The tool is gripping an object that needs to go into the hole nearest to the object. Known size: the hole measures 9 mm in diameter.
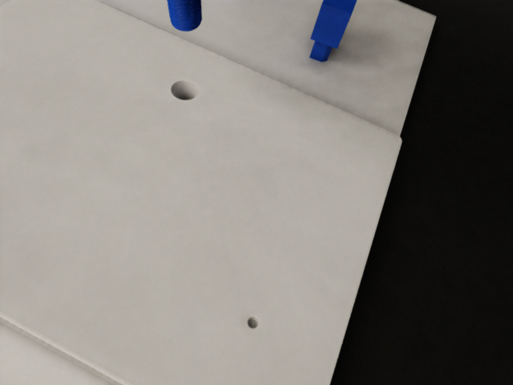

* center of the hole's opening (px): [185, 89]
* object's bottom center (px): [186, 18]
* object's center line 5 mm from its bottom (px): [184, 3]
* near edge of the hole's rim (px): [185, 99]
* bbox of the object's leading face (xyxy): [169, 5, 201, 31]
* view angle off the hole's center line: 45°
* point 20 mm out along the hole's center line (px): [183, 39]
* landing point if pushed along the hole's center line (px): [187, 102]
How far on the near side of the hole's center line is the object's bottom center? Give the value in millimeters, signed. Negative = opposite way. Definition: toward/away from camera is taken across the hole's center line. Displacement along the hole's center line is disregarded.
5.9
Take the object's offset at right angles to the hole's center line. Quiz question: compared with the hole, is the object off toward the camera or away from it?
Toward it
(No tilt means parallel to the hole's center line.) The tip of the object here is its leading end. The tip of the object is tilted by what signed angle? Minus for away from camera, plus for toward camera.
-14°
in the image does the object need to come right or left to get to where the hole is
left
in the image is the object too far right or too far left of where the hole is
too far right
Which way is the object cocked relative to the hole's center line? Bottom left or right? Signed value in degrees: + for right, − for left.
4
